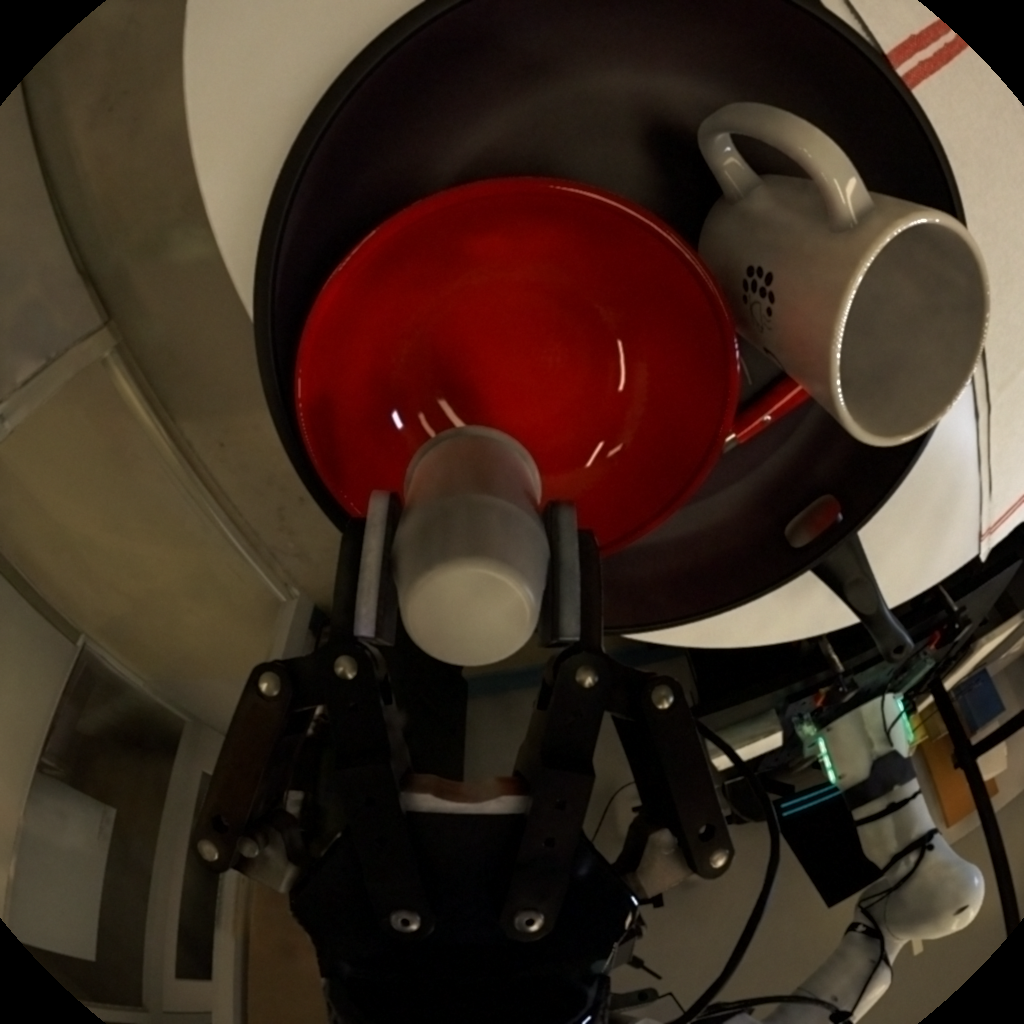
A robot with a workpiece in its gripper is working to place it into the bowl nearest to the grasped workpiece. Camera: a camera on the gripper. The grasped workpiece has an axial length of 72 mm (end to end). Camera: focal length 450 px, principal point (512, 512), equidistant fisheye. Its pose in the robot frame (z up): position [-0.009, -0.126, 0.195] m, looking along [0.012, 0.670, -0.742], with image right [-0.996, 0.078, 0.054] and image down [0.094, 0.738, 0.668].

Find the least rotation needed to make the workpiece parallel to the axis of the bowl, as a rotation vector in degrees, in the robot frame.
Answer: [-17, 2, 0]
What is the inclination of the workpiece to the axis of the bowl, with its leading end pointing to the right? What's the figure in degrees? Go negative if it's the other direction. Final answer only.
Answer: -2
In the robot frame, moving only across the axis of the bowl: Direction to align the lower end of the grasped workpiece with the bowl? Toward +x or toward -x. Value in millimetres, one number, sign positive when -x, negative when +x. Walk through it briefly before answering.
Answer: Move to the right ≈ 19.3 mm, along [-1.00, 0.05, 0.00]
Move further from the camera ≈ -16.4 mm, along [0.05, 1.00, 0.00]
x: 19.3 × -1.0 + -16.4 × 0.05 = -20.1 mm
Answer: 20.1
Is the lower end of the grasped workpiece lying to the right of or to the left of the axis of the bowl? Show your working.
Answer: Leading end at (472, 490), bowl at (525, 423)
Gap along the axis ≈ 14.8 mm
Pushed straight in, it lands at (473, 464)
Its miss has a component of 54.3 px to the left
Scale that way ≈ 2.82 px/mm
Offset = 54.3 / 2.82 = 19.3 mm
Answer: Left
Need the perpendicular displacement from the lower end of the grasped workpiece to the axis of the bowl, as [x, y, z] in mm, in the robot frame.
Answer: [-20.1, -15.4, 0.0]
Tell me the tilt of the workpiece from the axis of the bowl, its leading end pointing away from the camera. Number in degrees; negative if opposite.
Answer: 17
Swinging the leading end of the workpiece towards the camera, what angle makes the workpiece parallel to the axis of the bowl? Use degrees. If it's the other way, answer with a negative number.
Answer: 17
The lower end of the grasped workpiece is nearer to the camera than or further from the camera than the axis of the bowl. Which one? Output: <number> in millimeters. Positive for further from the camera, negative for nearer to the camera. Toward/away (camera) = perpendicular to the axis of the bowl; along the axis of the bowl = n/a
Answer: 16.4
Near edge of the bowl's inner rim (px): (520, 192)
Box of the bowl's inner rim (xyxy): [308, 194, 728, 569]
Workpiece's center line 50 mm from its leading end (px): (470, 566)
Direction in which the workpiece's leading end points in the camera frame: [-0.07, -0.41, 0.91]
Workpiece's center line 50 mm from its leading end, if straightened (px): (471, 611)
